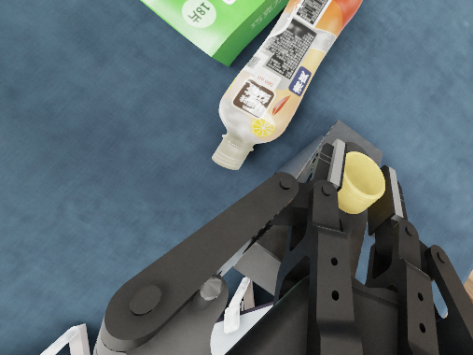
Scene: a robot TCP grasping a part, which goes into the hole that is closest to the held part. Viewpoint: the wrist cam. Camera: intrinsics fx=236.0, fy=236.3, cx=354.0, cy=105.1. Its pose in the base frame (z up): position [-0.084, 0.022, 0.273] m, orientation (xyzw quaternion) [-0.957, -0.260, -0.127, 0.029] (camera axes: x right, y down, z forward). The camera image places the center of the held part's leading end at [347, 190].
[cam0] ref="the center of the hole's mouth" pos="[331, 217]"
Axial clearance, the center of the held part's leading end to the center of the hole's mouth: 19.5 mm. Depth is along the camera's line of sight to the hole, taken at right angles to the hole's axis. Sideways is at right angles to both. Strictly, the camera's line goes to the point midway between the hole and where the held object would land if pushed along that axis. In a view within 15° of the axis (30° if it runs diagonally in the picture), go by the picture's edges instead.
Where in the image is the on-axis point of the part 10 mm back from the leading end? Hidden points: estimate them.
[356, 181]

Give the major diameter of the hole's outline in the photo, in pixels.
52

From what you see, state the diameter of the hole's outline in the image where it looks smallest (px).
39

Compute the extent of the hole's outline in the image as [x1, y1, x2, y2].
[309, 194, 352, 243]

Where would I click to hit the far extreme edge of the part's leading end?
[358, 178]

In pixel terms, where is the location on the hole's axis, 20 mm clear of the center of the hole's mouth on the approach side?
[348, 199]

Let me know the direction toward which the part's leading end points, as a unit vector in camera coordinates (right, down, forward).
[-0.54, 0.69, 0.48]

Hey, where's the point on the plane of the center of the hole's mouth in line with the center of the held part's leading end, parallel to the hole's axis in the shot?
[330, 207]

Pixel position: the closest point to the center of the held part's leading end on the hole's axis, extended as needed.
[348, 200]

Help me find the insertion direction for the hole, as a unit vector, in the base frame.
[0.00, -0.83, -0.55]

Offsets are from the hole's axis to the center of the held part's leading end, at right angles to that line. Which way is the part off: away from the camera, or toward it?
away

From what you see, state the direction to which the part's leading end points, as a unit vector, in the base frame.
[0.00, -0.80, -0.60]

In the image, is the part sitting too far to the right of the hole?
No

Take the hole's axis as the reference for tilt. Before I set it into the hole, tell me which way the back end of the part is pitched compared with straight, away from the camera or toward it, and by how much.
Toward the camera by 3°

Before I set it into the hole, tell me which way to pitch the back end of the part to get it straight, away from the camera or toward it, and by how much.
Away from the camera by 3°
